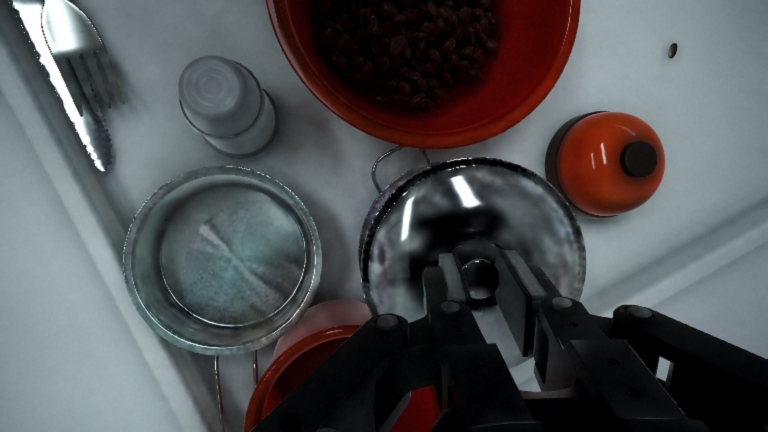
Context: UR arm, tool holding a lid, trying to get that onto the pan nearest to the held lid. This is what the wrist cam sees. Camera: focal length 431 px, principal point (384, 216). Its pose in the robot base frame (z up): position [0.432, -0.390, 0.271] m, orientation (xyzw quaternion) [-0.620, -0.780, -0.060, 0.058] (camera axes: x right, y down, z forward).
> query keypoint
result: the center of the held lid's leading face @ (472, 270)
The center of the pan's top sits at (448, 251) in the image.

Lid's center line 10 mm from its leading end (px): (478, 277)
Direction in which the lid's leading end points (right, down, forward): [0.00, -0.15, 0.99]
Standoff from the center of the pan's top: 61.6 mm
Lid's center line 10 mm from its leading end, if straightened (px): (482, 273)
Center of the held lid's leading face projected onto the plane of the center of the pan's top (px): (431, 253)
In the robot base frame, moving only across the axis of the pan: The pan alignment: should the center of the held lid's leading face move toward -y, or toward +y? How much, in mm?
+y, 9.2 mm
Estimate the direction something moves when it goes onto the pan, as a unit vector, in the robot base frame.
[0.00, 0.00, -1.00]
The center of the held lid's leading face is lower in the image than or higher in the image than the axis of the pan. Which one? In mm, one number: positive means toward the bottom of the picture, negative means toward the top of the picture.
4.0
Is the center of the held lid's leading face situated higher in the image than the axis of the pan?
No
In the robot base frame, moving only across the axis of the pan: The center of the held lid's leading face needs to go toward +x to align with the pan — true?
No
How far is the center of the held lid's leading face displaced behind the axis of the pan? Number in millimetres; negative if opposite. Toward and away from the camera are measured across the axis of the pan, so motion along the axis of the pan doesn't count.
-8.7
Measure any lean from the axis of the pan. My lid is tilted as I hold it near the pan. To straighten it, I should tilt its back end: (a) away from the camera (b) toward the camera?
a
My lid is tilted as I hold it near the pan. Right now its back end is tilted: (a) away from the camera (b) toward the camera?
b
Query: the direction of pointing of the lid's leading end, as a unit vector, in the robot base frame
[-0.16, 0.13, -0.98]
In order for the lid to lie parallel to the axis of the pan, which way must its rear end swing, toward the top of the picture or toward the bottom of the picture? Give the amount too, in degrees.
Up, 10.2°
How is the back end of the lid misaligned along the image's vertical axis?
Tilted down
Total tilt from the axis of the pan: 12.0°
